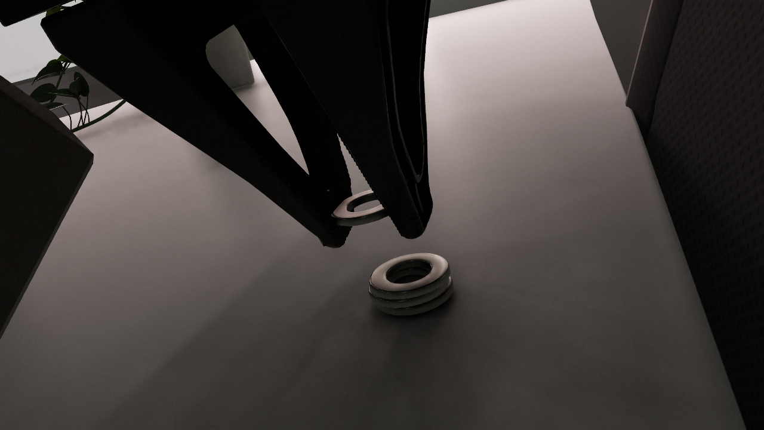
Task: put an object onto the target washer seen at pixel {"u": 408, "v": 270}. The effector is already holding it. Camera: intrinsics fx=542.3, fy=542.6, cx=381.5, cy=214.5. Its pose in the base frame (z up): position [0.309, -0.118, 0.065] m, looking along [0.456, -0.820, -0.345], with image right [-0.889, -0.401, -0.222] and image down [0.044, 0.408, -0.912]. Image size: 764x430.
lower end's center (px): (369, 208)
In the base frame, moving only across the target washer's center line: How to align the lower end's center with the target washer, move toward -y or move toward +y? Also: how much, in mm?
8 mm +y
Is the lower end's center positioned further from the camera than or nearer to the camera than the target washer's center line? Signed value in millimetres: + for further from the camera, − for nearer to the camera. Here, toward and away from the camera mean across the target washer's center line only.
+12
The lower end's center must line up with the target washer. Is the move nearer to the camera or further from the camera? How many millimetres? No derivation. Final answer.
12 mm nearer
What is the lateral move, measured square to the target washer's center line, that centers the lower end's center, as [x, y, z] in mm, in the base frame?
[-10.8, 7.9, 0.0]
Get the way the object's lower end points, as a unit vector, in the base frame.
[-0.05, -0.03, -1.00]
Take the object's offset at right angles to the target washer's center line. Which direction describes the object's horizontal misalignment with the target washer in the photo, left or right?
Left
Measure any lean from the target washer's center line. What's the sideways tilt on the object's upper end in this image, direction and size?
Left, 3°
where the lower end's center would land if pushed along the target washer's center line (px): (381, 255)
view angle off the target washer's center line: 63 degrees
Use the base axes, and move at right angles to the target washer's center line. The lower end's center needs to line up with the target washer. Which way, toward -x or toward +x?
-x
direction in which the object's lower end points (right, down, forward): [0.28, 0.90, 0.34]
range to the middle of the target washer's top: 13.0 cm
